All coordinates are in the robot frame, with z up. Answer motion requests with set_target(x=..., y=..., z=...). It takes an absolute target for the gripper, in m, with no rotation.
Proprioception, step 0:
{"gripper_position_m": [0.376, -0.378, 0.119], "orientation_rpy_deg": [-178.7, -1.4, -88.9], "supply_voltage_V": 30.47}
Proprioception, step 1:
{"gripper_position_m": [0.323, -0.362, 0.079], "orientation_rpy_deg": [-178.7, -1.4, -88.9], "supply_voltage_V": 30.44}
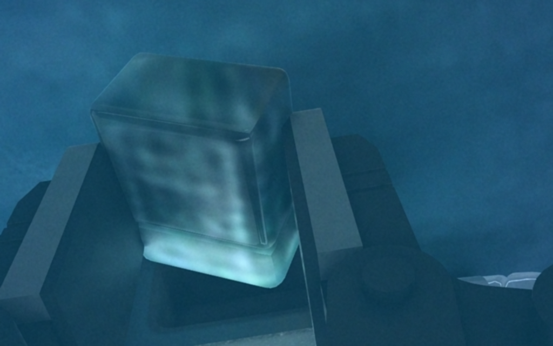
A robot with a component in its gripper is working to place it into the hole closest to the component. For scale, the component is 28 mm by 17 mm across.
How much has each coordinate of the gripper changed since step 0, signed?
[-0.053, 0.016, -0.040]

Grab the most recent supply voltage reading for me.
30.44 V
